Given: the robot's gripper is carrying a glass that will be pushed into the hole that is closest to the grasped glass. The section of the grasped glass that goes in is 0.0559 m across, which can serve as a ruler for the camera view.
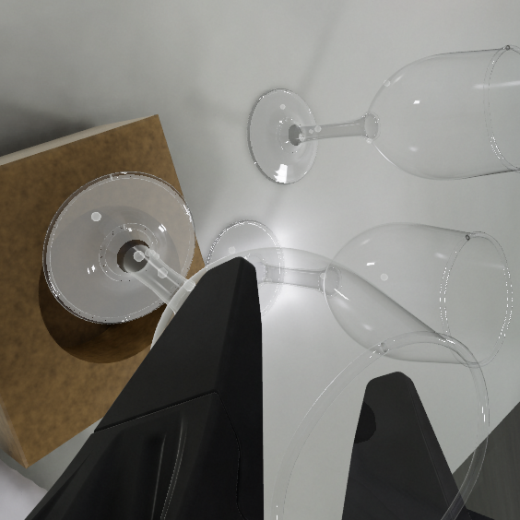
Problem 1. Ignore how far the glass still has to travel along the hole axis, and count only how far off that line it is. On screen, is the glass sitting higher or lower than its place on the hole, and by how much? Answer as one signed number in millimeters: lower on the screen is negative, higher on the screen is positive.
+13 mm
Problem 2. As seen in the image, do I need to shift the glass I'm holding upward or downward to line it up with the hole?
downward
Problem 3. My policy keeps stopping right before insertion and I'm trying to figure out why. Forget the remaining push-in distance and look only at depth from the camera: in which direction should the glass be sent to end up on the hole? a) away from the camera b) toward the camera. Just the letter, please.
a
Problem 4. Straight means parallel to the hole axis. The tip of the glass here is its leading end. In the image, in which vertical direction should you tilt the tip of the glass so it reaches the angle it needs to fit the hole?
Down
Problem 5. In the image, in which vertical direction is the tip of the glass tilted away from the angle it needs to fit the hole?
Up
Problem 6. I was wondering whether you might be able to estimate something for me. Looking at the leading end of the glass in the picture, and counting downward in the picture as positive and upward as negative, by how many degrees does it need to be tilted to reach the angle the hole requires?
+14.8°
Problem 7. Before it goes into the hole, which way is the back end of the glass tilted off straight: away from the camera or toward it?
The back end is tilted 6.6° toward the camera.
